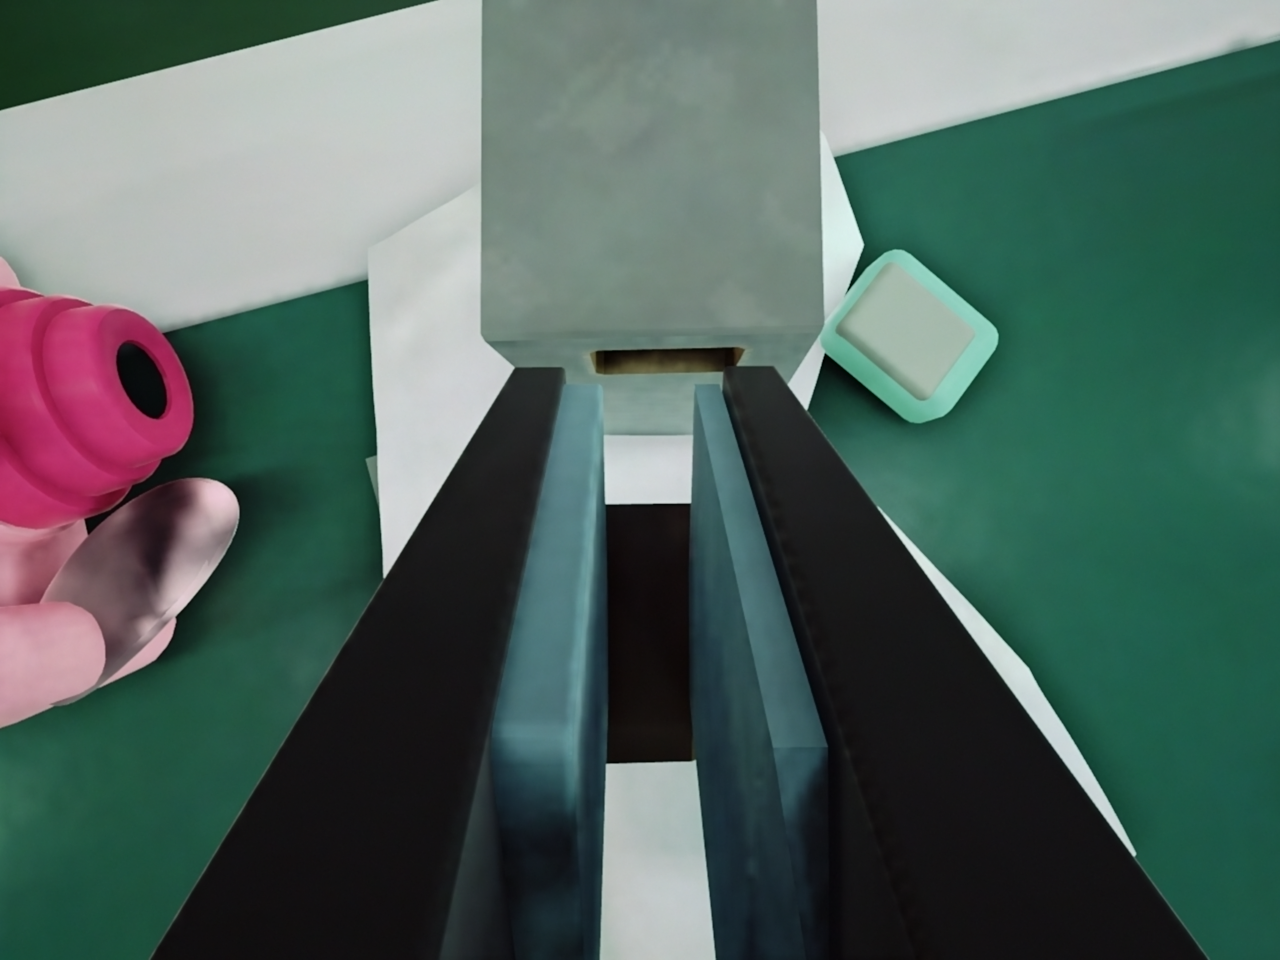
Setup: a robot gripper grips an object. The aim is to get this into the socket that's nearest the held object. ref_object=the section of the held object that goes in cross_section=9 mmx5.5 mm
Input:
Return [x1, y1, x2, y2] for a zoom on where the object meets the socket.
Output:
[280, 220, 1020, 960]
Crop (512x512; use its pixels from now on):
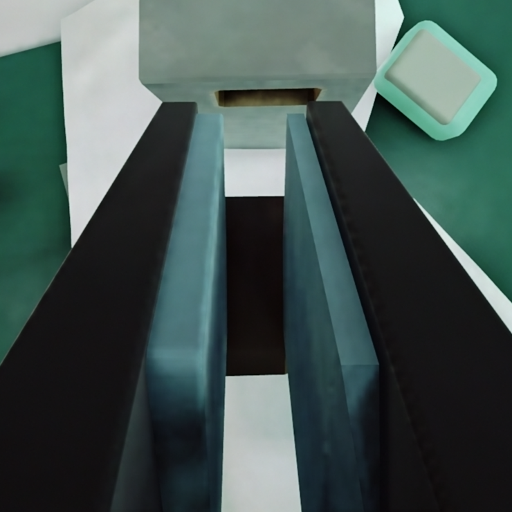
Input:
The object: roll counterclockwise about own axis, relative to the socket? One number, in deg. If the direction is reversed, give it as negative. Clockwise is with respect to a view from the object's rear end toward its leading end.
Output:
-7
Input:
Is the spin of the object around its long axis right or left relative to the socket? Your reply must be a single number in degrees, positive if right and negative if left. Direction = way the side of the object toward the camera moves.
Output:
7
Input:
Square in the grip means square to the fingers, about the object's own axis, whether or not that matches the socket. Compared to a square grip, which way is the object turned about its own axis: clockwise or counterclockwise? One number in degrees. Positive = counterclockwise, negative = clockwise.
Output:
-2
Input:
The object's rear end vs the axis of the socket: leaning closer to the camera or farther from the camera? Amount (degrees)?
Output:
1 degree farther
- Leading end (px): [252, 196]
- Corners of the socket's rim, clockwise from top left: [208, 90], [322, 87], [317, 104], [219, 107]
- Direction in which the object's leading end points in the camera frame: [-0.01, -1.00, 0.04]
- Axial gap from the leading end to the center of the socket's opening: 13.3 mm
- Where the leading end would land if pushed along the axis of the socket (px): [252, 97]
